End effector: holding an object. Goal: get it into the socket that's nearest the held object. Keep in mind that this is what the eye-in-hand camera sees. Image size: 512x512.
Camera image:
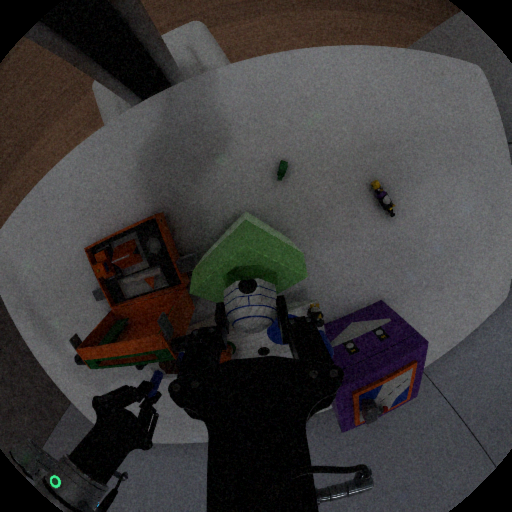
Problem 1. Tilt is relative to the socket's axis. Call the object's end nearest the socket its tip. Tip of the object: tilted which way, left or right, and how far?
3° to the left
